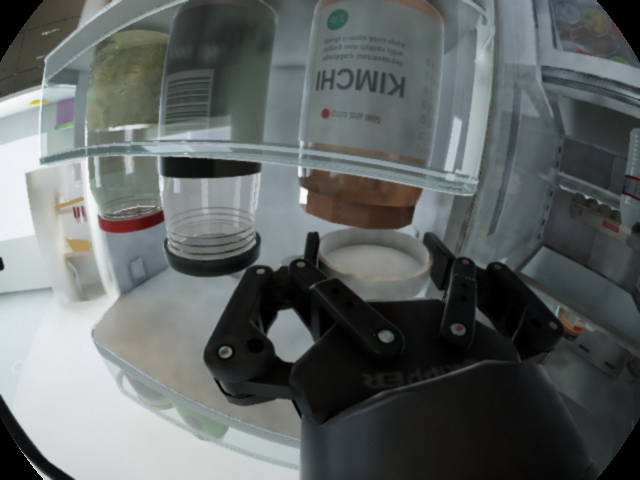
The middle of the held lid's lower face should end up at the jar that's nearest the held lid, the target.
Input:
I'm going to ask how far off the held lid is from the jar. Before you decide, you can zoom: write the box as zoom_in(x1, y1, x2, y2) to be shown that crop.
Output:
zoom_in(210, 80, 530, 400)
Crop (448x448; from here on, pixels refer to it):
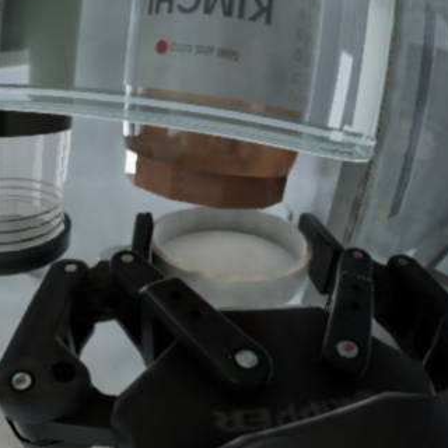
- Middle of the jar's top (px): (204, 181)
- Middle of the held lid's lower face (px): (230, 234)
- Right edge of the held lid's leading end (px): (312, 242)
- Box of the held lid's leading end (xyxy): [146, 204, 313, 281]
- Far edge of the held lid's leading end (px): (232, 204)
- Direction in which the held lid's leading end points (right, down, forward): [0.00, -0.91, -0.41]
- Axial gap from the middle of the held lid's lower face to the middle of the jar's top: 21.5 mm

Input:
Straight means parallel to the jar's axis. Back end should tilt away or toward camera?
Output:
toward

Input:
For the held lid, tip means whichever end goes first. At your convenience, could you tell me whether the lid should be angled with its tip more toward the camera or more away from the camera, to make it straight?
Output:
Away

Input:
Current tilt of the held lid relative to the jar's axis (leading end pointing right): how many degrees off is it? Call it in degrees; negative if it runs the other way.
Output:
-6

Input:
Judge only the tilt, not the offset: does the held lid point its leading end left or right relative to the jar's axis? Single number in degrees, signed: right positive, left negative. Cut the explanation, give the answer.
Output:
-6

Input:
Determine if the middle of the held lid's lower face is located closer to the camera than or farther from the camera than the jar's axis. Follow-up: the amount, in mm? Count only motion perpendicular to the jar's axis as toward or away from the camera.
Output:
Hard to tell from this view: somewhere between 7.0 mm closer and 4.0 mm farther. A closer look or another angle would help.
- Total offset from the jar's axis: 15.2 mm
